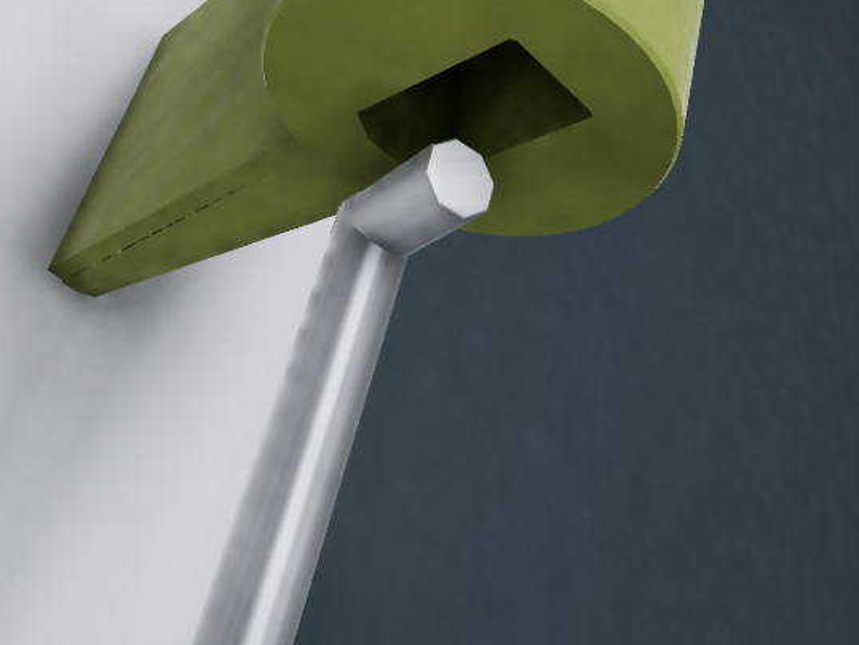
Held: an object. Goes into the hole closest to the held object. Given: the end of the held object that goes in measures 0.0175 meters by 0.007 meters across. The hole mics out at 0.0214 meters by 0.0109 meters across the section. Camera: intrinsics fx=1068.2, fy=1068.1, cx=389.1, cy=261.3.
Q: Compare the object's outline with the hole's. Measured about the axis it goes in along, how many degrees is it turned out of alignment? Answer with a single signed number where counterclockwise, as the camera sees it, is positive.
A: +10 degrees
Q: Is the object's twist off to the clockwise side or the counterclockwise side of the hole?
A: counterclockwise
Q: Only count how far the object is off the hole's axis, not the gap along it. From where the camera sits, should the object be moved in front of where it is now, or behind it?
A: in front
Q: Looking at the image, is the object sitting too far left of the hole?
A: Yes
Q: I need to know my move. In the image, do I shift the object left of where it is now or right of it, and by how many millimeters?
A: Right of it, 2.6 mm
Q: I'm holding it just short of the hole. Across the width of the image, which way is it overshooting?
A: To the left.
